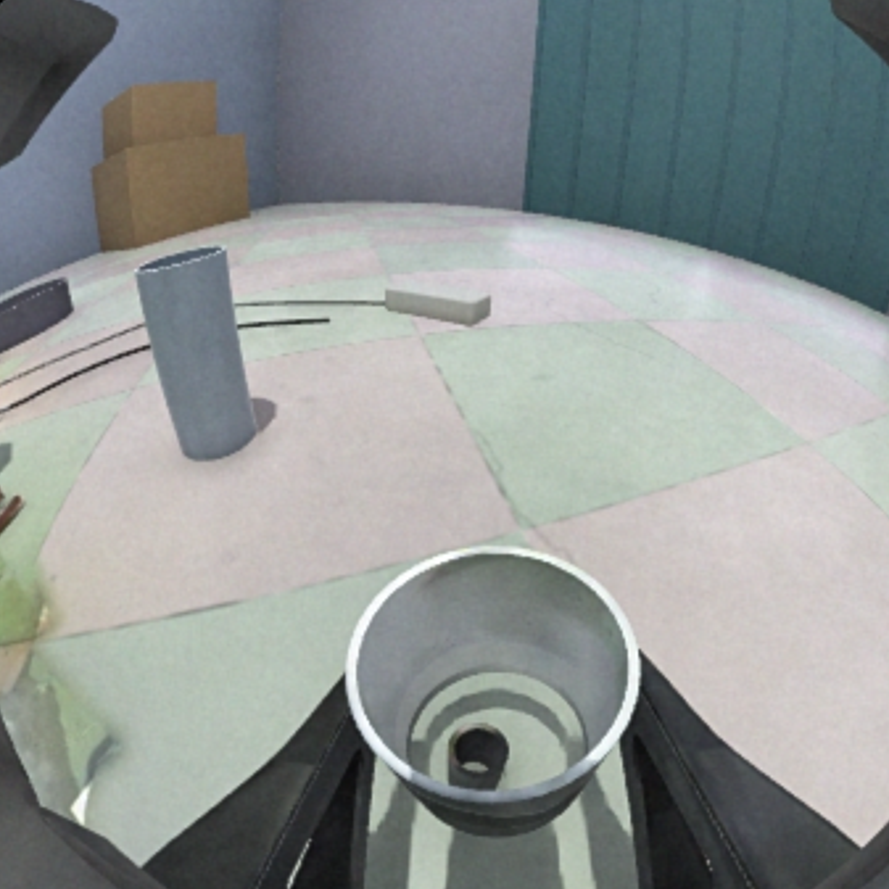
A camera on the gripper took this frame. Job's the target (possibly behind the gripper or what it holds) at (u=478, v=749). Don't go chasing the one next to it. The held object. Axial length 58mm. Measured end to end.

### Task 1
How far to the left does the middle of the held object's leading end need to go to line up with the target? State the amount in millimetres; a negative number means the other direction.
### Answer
5.2
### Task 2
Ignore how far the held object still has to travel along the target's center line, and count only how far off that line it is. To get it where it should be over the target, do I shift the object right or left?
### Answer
left
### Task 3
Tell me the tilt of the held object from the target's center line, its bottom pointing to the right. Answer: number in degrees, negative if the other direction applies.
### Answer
5
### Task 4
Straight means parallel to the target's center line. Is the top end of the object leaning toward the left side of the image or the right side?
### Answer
Left side
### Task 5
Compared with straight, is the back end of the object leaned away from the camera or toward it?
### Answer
Toward the camera
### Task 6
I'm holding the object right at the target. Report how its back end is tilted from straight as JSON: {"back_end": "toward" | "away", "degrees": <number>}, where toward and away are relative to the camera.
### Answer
{"back_end": "toward", "degrees": 4}
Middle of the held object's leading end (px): (497, 747)
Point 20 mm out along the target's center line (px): (482, 724)
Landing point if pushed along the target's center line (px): (496, 751)
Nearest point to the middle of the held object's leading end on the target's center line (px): (479, 745)
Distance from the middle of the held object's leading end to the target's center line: 5.2 mm
